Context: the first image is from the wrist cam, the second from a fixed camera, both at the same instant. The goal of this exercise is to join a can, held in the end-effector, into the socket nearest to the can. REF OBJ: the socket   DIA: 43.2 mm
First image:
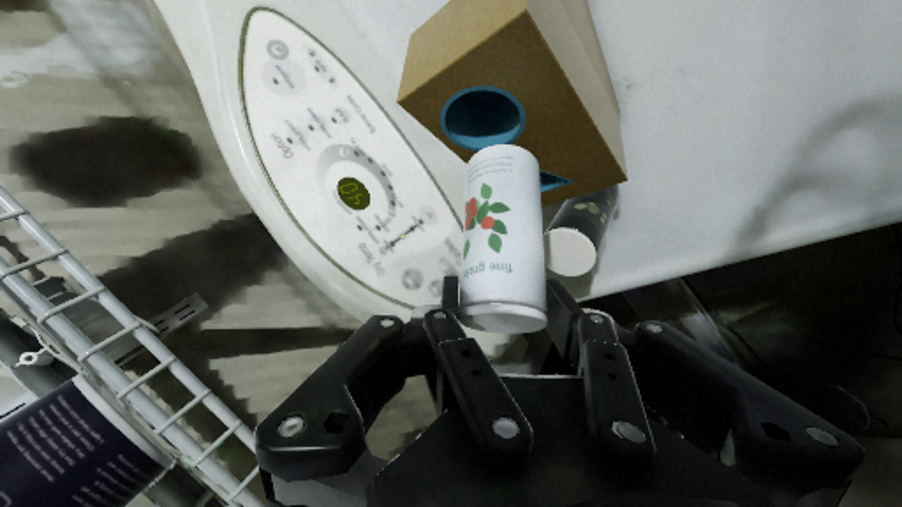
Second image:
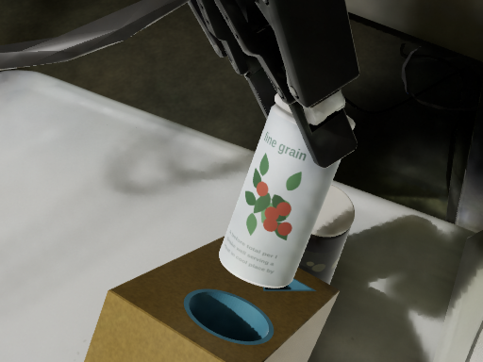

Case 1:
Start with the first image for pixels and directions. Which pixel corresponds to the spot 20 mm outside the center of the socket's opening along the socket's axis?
(480, 149)
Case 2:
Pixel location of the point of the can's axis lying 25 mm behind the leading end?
(501, 204)
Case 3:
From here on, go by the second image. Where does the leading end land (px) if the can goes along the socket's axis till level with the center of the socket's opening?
(240, 302)
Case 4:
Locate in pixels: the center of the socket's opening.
(229, 315)
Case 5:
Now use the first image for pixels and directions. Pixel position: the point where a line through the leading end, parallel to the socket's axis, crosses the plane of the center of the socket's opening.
(503, 139)
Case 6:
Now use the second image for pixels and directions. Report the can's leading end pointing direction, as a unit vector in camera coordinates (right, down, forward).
[-0.34, 0.89, 0.30]
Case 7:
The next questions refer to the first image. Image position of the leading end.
(502, 168)
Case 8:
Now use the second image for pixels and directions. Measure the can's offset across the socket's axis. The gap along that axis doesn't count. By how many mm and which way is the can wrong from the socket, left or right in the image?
3.1 mm right
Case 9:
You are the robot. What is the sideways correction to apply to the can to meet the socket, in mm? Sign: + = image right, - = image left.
-3.1 mm
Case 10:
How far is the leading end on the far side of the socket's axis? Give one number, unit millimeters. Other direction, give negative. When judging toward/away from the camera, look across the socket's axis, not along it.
18.4
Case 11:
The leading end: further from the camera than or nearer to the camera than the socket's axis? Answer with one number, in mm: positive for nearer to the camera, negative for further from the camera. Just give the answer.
-18.4
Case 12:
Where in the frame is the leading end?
(254, 268)
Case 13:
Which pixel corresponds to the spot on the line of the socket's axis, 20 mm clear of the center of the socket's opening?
(242, 282)
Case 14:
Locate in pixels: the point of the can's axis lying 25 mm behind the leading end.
(271, 227)
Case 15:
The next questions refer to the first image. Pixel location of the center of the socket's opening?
(482, 122)
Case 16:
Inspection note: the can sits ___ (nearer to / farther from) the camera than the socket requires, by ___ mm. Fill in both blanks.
Farther from, 13.6 mm
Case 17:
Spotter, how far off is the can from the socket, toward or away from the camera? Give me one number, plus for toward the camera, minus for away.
-13.6 mm
